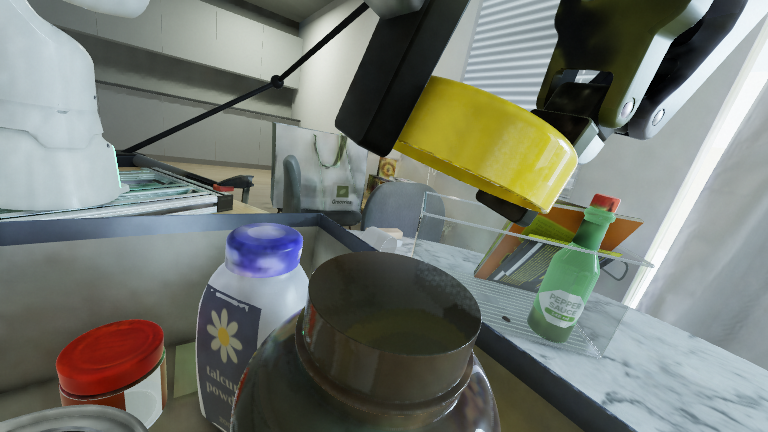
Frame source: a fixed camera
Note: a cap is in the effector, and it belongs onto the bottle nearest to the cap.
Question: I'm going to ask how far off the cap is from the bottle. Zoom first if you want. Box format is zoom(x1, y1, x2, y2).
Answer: zoom(280, 62, 650, 432)
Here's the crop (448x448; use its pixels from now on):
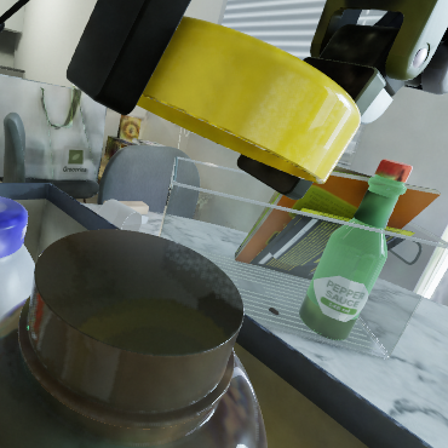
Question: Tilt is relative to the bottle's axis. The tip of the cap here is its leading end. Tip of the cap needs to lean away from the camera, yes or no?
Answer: Yes
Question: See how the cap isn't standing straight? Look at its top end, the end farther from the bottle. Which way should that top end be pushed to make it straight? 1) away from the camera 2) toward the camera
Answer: 2
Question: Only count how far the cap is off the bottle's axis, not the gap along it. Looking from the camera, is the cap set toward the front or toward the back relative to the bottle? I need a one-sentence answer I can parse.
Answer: It is set toward the back.
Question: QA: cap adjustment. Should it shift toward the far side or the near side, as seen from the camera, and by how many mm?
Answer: Near side, 12.3 mm
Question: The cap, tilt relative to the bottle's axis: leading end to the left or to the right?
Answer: left
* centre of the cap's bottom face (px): (204, 132)
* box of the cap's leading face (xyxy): [98, 81, 323, 184]
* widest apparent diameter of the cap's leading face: 247 px
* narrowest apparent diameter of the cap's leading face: 15 px
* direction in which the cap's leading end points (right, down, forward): [-0.41, 0.89, 0.19]
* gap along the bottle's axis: 34.7 mm
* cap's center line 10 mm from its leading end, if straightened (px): (215, 90)
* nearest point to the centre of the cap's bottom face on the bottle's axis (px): (175, 131)
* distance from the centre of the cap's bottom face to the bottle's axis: 13.9 mm
